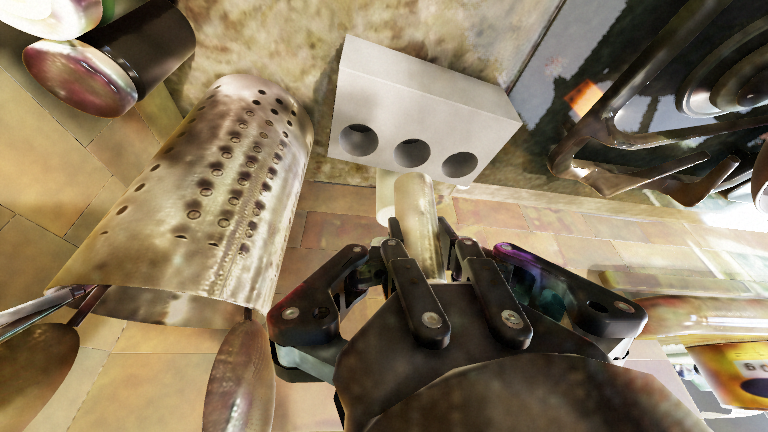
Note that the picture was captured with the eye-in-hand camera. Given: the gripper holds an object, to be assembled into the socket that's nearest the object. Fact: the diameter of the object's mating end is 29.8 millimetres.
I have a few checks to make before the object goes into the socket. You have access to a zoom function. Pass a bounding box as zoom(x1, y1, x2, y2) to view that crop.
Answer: zoom(310, 120, 520, 330)
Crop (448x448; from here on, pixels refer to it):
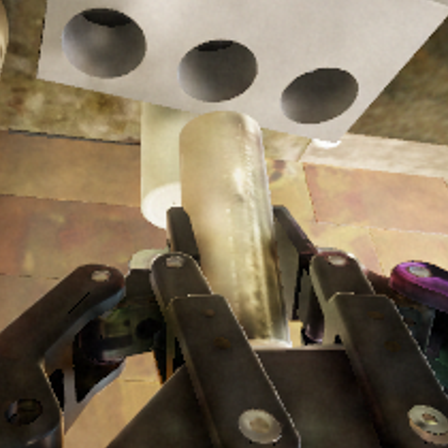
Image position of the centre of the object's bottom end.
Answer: (219, 136)
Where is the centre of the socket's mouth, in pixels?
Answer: (217, 73)
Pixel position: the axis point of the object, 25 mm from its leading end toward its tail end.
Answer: (224, 195)
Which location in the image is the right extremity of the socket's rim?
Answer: (257, 67)
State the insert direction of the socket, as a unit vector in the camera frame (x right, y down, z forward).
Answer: [0.00, -0.82, 0.58]
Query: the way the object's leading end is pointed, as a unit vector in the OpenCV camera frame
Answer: [-0.01, -0.86, 0.51]
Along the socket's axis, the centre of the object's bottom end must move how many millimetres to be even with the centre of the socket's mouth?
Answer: 32 mm
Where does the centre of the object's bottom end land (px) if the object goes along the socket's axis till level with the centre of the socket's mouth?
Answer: (213, 77)
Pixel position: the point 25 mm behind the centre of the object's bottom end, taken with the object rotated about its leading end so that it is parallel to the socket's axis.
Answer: (224, 191)
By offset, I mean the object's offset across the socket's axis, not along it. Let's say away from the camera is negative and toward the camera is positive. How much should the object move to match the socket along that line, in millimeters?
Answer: +2 mm
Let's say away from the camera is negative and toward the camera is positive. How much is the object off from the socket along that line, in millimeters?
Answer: -2 mm
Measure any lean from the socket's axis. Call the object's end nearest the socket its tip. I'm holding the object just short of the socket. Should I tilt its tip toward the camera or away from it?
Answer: Away from the camera.
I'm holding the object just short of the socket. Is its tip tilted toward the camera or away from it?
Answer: Toward the camera.
